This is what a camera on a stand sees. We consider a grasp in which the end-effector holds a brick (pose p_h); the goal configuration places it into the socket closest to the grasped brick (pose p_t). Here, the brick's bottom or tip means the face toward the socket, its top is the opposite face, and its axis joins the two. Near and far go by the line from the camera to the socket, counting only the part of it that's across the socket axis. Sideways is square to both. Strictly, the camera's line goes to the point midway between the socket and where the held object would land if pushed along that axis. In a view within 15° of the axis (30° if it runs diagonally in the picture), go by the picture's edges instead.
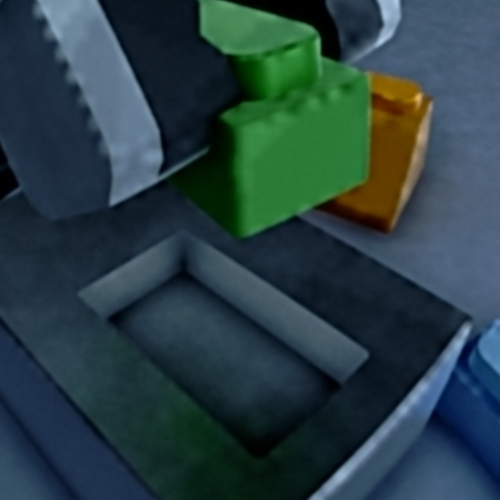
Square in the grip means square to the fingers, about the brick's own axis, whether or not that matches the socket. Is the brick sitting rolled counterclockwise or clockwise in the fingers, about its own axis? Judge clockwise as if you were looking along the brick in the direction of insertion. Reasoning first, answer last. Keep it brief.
Across its bottom, its midline runs from (152, 169) to (274, 124)
Square in the fingers, that would run from (163, 175) to (262, 119)
So it's rolled about 14° clockwise
=> Clockwise
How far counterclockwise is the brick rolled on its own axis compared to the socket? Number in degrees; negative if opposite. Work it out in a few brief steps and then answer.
Across its bottom, its midline runs from (152, 169) to (274, 124)
Matched to the socket, that would run from (163, 175) to (262, 119)
So it's rolled about 14° clockwise
=> -14
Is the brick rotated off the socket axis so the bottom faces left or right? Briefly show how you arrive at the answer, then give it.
Bottom at (216, 146)
10 mm back along its center line: (209, 56)
If it were straight, that would be at (213, 59)
The difference has a component of 3.8 px left
At about 9.65 px/mm, that's 3.8 / 9.65 = 0.4 mm
Its top leans asin(0.4 / 10) = 2° that way, so its bottom points right
=> Right
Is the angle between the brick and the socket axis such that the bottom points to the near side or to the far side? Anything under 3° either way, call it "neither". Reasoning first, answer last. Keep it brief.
If it were straight, the brick would be seen about 59° from end-on
It's seen about 63° from end-on
Its top leans 63 - 59 = 4° to the far side, so its bottom points to the near side
=> Near side
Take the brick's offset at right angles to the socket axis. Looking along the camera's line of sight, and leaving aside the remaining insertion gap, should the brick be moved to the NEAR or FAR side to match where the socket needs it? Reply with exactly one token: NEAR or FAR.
NEAR
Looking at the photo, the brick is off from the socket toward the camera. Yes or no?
No
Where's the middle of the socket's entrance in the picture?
(217, 325)
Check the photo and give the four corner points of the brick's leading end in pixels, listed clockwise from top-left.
(94, 121), (202, 86), (371, 179), (236, 241)
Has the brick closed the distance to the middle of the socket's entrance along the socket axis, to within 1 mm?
No
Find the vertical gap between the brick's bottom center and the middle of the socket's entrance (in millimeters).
25.7 mm
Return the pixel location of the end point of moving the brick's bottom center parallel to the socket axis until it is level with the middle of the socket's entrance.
(213, 315)
